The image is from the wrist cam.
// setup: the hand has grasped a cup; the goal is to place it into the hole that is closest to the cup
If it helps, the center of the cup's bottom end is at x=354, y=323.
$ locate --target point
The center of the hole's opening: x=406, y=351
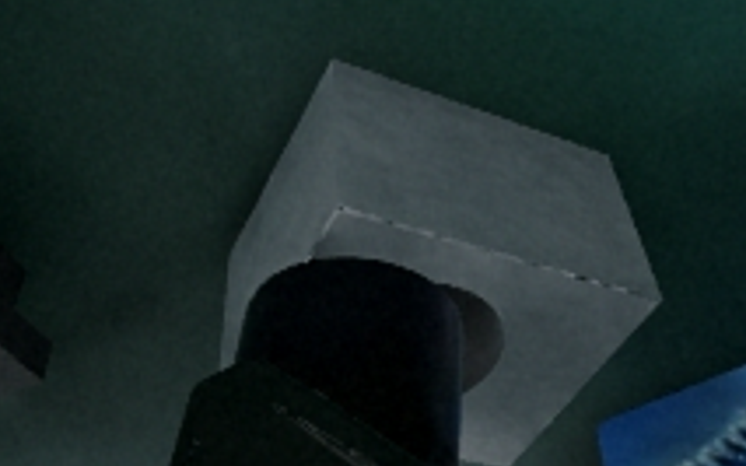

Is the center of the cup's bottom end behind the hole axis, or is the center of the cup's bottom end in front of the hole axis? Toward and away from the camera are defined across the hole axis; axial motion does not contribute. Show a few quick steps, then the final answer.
Leading end at x=354, y=323, hole at x=406, y=351
Gap along the axis ≈ 12.5 mm
Pushed straight in, it lands at x=352, y=269
Its miss has a component of 86.5 px toward the viewer
Scale that way ≈ 3.46 px/mm
Offset = 86.5 / 3.46 = 25.0 mm
Final answer: In front
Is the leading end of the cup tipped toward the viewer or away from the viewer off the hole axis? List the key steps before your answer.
Leading end at x=354, y=323
10 mm back along its center line: x=348, y=374
If it were straight, that would be at x=357, y=371
The difference has a component of 3.0 px away from the viewer
At about 3.8 px/mm, that's 3.0 / 3.8 = 0.8 mm
Its tail end leans asin(0.8 / 10) = 5° that way, so its leading end points toward the viewer
Final answer: Toward
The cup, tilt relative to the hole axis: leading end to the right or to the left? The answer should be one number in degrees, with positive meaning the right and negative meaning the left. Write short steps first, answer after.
Leading end at x=354, y=323
10 mm back along its center line: x=348, y=374
If it were straight, that would be at x=357, y=371
The difference has a component of 9.4 px to the left
At about 6.18 px/mm, that's 9.4 / 6.18 = 1.5 mm
Its tail end leans asin(1.5 / 10) = 9° that way, so its leading end points to the right
Final answer: 9
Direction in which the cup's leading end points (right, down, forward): [0.04, -0.68, 0.73]
